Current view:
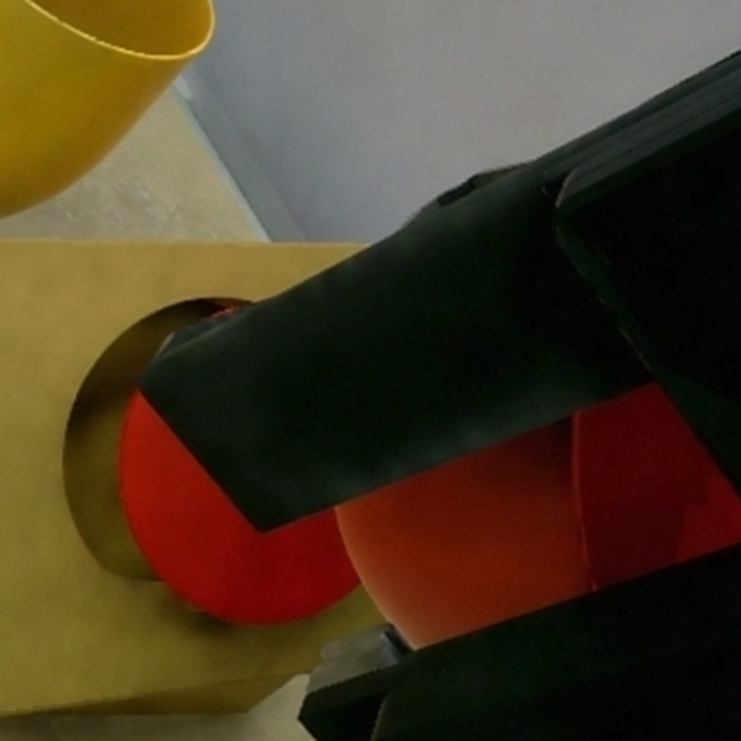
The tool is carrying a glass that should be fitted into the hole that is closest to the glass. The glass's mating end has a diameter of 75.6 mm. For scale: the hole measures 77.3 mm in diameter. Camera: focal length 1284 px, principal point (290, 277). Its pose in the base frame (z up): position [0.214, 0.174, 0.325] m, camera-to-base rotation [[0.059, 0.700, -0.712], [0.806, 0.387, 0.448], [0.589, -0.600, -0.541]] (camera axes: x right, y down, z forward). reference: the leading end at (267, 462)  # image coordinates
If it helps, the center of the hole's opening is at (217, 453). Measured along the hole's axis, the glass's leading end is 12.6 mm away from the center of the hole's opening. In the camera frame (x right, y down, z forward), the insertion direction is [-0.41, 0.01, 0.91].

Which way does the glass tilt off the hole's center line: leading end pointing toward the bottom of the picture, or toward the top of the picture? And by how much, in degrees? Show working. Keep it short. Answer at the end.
Leading end at (267, 462)
50 mm back along its center line: (369, 466)
If it were straight, that would be at (364, 493)
The difference has a component of 26.6 px toward the top of the picture
At about 4.93 px/mm, that's 26.6 / 4.93 = 5.4 mm
Its tail end leans asin(5.4 / 50) = 6° that way, so its leading end points toward the bottom of the picture
=> down, 6°
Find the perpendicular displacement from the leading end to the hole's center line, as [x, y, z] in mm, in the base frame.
[1.3, -7.8, -1.9]
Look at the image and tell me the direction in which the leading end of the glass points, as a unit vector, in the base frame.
[-0.58, 0.09, -0.81]
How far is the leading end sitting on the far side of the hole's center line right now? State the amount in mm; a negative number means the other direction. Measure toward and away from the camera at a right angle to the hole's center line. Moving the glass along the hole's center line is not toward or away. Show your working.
Leading end at (267, 462), hole at (217, 453)
Gap along the axis ≈ 12.6 mm
Pushed straight in, it lands at (247, 455)
Its miss has a component of 29.4 px to the far side
Scale that way ≈ 3.72 px/mm
Offset = 29.4 / 3.72 = 7.9 mm
=> 7.9
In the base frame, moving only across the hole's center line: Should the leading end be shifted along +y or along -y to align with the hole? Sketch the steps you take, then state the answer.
Move toward the bottom of the picture ≈ 1.8 mm, along [0.74, 0.05, -0.67]
Move to the far side ≈ -7.9 mm, along [0.01, 1.00, 0.09]
y: 1.8 × 0.05 + -7.9 × 1.0 = -7.8 mm
=> -y
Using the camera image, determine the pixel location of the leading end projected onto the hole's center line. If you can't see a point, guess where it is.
(236, 460)
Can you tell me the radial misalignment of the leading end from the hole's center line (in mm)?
8.1 mm
